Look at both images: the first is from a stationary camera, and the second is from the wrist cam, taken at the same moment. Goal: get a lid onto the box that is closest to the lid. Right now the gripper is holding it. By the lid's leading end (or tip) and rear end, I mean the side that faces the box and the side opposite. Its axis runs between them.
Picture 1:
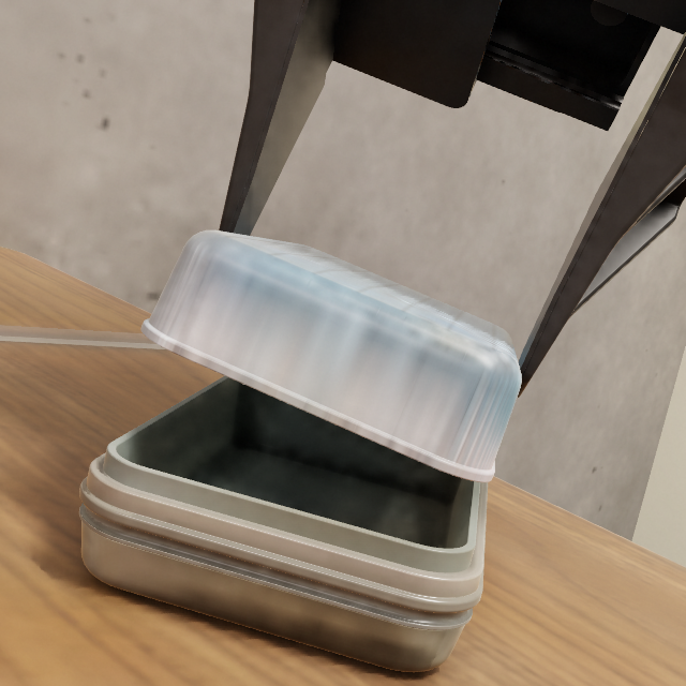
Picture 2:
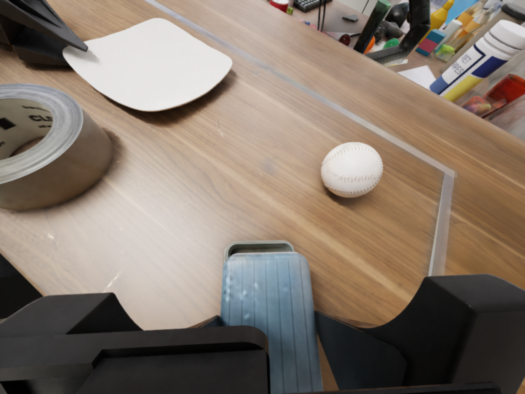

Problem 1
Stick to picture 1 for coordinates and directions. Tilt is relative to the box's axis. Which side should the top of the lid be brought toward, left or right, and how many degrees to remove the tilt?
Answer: Left, 9°
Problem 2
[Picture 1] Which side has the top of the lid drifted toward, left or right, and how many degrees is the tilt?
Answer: Right, 9°
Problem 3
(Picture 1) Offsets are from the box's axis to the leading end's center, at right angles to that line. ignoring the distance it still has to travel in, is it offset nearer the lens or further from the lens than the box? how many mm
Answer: further from the lens, 14.6 mm
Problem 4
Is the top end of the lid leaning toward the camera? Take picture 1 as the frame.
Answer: No
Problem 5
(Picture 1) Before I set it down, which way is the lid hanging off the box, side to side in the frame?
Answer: Right
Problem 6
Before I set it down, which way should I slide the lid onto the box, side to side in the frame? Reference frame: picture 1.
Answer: Left
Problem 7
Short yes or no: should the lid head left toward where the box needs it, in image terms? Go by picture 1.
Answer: Yes
